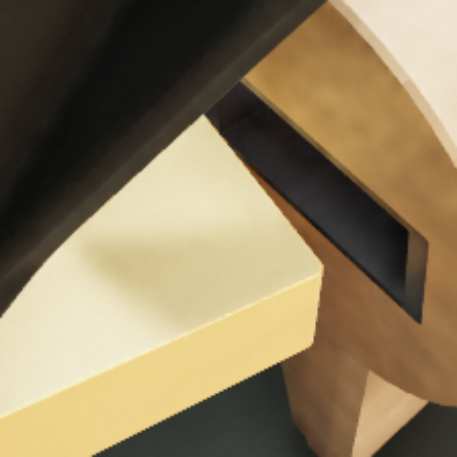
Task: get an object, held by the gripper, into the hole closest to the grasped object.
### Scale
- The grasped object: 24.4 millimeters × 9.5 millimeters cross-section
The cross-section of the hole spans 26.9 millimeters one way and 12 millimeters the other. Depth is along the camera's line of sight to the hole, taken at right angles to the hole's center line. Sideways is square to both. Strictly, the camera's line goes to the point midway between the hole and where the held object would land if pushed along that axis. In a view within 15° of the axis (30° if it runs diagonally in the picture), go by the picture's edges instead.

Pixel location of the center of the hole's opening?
(306, 178)
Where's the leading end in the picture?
(254, 219)
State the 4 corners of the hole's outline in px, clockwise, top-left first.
(210, 54), (409, 231), (403, 304), (219, 134)
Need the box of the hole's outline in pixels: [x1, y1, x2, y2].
[210, 54, 409, 304]
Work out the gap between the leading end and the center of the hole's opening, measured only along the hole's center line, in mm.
4.4
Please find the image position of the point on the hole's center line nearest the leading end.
(265, 206)
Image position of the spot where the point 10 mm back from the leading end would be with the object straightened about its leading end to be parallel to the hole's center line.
(152, 288)
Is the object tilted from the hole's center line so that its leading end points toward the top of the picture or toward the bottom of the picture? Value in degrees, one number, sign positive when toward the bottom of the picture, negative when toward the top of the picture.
+14
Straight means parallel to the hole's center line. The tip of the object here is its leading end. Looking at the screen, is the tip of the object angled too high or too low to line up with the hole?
Too low
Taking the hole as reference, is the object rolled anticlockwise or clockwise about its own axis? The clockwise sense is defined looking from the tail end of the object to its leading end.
Anticlockwise
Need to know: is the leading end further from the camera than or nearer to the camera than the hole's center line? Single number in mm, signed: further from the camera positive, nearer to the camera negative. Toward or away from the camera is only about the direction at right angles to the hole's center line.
+4.2
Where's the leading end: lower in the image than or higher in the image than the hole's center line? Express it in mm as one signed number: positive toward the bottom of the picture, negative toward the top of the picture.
+0.4
